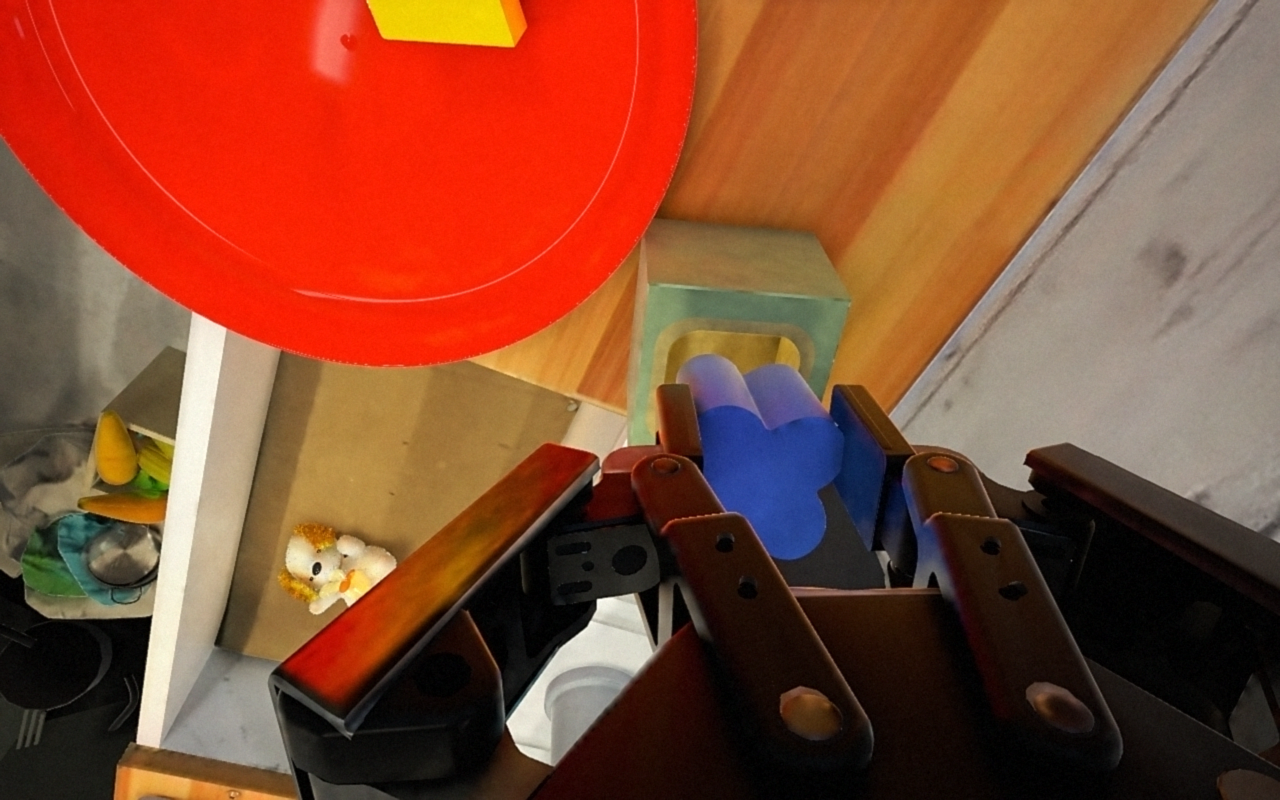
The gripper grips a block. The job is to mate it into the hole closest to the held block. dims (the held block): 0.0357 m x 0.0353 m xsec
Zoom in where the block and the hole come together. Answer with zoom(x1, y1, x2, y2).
zoom(550, 230, 940, 620)
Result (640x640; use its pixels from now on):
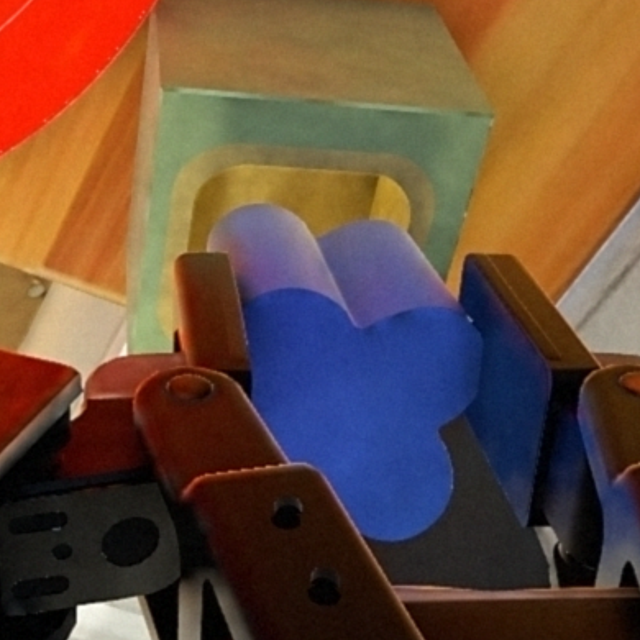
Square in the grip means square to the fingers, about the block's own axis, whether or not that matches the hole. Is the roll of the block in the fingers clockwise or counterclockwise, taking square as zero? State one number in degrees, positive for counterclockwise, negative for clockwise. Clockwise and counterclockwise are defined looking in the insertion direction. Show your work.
Across its leading end, its midline runs from (196, 297) to (405, 327)
Square in the fingers, that would run from (195, 312) to (407, 312)
So it's rolled about 9° clockwise
=> -9
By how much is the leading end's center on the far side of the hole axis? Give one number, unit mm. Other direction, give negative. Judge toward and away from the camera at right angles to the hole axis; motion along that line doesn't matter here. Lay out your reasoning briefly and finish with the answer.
Leading end at (301, 312), hole at (292, 262)
Gap along the axis ≈ 11.6 mm
Pushed straight in, it lands at (293, 273)
Its miss has a component of 10.7 px away from the camera
Scale that way ≈ 4.75 px/mm
Offset = 10.7 / 4.75 = 2.3 mm
=> 2.3
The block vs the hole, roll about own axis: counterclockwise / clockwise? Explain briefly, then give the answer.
Across its leading end, its midline runs from (196, 297) to (405, 327)
Matched to the hole, that would run from (195, 303) to (406, 320)
So it's rolled about 4° clockwise
=> Clockwise
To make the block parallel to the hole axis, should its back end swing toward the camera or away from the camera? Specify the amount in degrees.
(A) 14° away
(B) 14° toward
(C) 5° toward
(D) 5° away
A
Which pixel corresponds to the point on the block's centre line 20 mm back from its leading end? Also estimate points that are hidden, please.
(320, 361)
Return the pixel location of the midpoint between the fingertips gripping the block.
(339, 309)
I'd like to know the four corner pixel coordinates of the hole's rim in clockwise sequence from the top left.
(199, 159), (421, 176), (375, 354), (174, 340)
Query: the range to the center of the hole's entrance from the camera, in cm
20.9 cm
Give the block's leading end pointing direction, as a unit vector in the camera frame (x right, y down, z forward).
[-0.02, -0.34, 0.94]
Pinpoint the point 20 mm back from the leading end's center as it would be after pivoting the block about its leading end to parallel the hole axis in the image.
(317, 389)
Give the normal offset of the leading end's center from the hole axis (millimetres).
2.3
